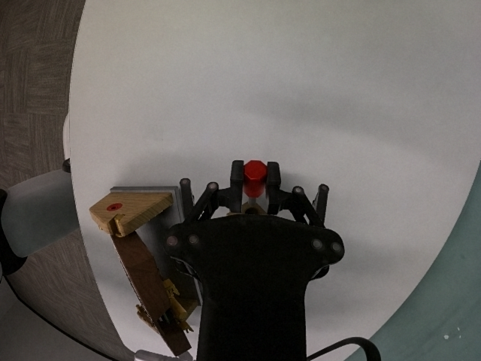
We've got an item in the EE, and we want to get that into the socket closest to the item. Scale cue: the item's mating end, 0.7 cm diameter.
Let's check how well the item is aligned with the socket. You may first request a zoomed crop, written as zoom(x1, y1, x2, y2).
zoom(190, 150, 290, 250)
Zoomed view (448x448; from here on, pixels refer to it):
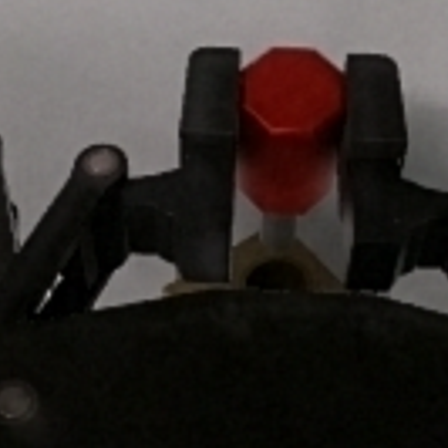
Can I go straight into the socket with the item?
Not yet. Tilt the item's back end 4° left and 15° away from the camera, pivoting on its leading end. Shift the item 5 mm toward the camera. Then push it straight in.
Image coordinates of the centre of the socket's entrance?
[276, 284]
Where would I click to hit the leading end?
[277, 238]
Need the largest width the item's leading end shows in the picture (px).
35
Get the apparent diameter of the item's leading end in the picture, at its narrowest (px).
32
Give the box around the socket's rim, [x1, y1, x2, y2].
[245, 260, 306, 309]
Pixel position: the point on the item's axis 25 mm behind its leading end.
[283, 180]
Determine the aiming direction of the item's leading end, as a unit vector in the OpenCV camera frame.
[0.00, 0.49, 0.87]
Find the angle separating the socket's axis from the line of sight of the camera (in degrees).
35
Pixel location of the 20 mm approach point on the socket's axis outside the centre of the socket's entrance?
[272, 221]
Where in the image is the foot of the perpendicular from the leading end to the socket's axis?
[274, 257]
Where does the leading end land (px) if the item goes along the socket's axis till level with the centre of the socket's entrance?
[278, 264]
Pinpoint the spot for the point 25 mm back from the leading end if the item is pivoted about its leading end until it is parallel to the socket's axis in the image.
[272, 149]
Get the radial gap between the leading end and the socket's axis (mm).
5
